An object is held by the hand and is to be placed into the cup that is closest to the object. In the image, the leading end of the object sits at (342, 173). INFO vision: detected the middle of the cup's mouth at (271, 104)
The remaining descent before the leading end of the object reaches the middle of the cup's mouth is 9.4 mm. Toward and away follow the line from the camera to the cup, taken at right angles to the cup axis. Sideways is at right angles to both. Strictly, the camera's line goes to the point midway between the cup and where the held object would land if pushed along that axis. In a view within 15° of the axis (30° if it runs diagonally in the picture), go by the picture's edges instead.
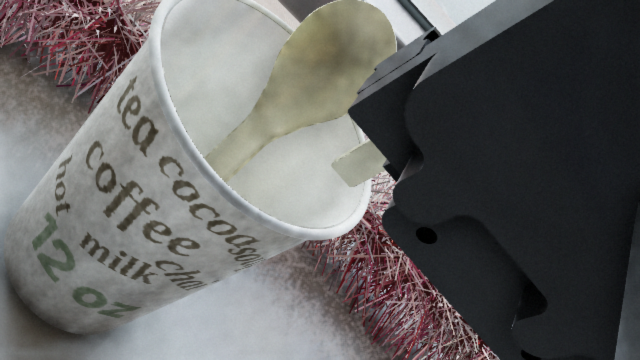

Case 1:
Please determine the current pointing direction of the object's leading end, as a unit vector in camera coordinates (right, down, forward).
[-0.64, 0.36, 0.68]
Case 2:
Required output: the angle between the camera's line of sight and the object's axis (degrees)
49 degrees
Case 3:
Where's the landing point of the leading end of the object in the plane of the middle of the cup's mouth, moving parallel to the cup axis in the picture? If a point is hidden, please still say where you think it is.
(319, 189)
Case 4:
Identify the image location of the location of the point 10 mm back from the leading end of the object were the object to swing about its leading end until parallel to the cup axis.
(367, 156)
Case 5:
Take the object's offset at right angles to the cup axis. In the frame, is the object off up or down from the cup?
down
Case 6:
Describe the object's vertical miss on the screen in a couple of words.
Too far down
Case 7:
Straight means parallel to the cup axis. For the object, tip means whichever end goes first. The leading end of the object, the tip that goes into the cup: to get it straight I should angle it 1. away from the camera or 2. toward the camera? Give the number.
2
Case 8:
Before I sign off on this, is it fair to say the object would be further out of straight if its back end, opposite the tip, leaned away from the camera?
No
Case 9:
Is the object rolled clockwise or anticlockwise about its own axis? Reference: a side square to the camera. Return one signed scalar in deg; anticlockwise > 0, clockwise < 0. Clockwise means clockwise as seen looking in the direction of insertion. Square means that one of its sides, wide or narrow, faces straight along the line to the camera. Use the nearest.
18
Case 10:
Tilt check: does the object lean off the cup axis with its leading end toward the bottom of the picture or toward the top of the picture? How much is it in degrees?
up, 3 degrees
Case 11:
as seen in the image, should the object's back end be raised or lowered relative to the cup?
it should be raised.
